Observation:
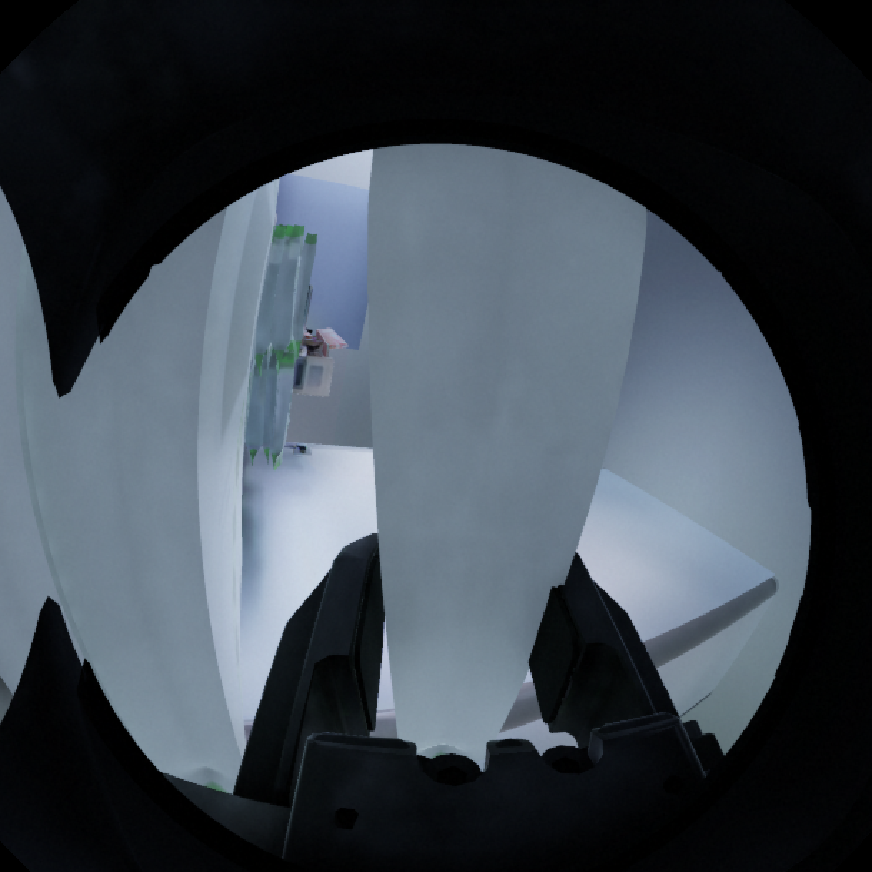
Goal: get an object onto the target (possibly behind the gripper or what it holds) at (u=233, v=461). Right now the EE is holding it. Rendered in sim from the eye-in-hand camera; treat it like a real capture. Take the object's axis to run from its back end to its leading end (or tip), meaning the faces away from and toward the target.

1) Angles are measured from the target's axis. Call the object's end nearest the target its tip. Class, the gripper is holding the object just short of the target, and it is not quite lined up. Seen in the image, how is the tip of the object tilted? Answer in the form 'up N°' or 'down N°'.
down 2°
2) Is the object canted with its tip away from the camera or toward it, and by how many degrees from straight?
Tip away from the camera, 24°
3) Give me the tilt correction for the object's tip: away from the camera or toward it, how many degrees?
Toward the camera, 24°
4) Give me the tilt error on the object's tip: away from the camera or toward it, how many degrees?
Away from the camera, 24°
